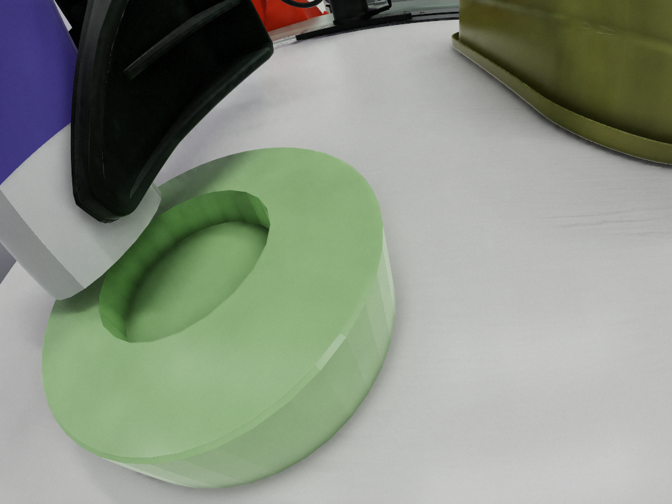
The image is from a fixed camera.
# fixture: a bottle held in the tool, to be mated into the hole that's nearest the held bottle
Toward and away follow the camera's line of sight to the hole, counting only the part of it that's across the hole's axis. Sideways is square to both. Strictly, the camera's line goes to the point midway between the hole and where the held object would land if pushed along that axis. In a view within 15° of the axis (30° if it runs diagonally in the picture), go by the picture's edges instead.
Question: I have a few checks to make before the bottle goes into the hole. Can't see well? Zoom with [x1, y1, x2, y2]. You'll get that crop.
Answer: [0, 20, 390, 410]
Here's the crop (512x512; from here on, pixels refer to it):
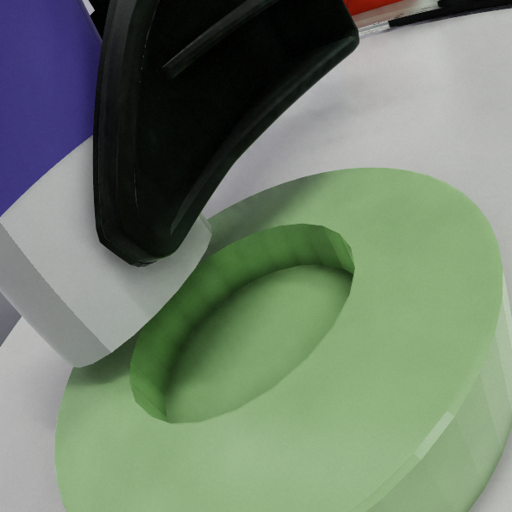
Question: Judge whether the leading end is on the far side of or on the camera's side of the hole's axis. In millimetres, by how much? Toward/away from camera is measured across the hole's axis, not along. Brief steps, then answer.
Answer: Leading end at (133, 287), hole at (230, 306)
Gap along the axis ≈ 6.1 mm
Pushed straight in, it lands at (147, 304)
Its miss has a component of 55.8 px away from the camera
Scale that way ≈ 1.93 px/mm
Offset = 55.8 / 1.93 = 28.9 mm
Answer: far side, 28.9 mm
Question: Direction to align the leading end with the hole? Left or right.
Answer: right
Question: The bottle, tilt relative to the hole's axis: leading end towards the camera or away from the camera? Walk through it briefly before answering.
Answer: If it were straight, the bottle would be seen about 70° from end-on
It's seen about 74° from end-on
Its top leans 74 - 70 = 4° away from the camera, so its leading end points towards the camera
Answer: towards
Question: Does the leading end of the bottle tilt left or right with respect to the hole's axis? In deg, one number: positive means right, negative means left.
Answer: 2
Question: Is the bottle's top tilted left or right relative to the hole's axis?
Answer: left
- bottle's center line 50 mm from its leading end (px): (15, 120)
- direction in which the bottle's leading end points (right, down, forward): [0.30, 0.69, 0.66]
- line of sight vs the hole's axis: 60 degrees
